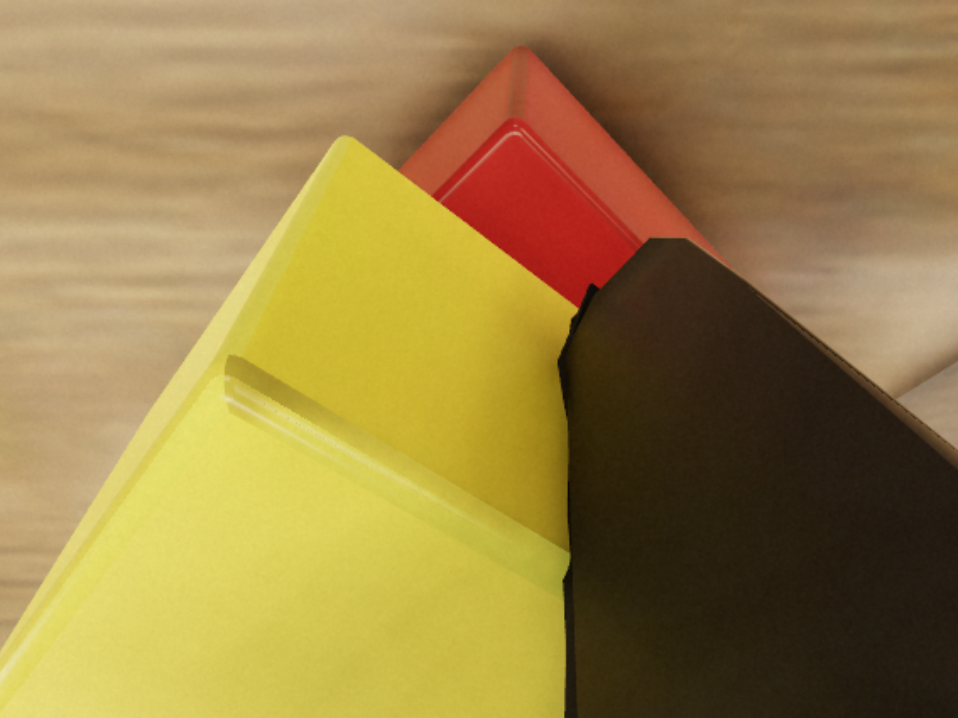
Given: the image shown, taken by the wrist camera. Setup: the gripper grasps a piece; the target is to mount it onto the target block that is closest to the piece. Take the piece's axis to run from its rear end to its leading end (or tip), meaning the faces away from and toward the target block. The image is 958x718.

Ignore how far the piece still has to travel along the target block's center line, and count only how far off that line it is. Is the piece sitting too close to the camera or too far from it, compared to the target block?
Too close

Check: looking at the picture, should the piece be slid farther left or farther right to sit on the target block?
Farther right

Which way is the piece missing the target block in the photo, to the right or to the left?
It's missing it to the left.

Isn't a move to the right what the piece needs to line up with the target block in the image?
Yes

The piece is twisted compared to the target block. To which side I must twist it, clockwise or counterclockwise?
Clockwise

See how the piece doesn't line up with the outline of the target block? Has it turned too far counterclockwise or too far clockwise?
counterclockwise

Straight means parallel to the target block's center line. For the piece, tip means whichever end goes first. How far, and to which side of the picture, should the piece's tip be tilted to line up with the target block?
2° to the right
